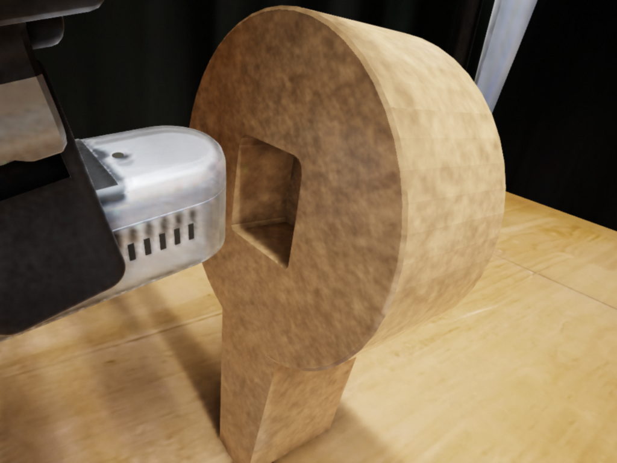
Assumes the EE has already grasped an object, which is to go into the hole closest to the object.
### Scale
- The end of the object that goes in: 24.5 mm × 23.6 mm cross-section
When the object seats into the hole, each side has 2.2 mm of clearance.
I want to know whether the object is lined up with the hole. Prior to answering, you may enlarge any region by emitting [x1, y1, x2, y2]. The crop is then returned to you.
[20, 0, 370, 350]
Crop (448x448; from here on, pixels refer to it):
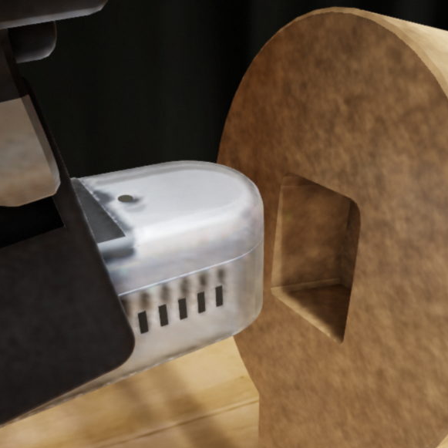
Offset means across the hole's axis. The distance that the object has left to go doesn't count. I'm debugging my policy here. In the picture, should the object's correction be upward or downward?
Downward
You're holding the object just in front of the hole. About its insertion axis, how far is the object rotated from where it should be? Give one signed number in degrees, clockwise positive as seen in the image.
+10°
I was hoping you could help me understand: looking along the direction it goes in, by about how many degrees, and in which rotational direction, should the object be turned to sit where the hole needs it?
10° counterclockwise
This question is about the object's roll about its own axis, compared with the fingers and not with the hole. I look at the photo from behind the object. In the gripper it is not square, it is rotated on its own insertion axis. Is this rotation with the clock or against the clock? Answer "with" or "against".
with
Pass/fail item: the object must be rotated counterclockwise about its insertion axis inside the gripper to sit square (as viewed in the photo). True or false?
True
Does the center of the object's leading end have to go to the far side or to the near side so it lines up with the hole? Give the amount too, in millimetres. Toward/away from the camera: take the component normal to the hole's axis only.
far side, 2 mm
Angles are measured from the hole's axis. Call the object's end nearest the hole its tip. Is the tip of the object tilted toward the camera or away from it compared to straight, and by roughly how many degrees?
Toward the camera, 2°
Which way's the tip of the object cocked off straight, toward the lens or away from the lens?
Toward
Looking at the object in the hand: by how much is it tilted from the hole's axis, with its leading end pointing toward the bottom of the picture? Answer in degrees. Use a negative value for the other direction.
-10
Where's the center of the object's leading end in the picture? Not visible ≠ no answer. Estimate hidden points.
(253, 234)
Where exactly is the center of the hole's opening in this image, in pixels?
(311, 254)
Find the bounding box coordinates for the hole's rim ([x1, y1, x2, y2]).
[269, 167, 364, 346]
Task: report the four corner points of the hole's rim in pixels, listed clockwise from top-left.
(281, 167), (364, 204), (342, 346), (269, 292)
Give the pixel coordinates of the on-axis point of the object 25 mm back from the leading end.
(117, 273)
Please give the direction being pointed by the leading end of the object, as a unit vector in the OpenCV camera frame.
[0.75, -0.31, 0.58]
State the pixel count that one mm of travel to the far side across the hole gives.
2.8
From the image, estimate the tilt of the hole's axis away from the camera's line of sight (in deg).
56 deg
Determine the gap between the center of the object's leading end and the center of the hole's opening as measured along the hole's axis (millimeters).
14 mm
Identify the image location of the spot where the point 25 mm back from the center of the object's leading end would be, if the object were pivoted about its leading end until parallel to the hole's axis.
(112, 244)
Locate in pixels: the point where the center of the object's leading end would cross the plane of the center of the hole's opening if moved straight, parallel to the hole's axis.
(314, 229)
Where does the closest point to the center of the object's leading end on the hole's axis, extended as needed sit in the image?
(251, 260)
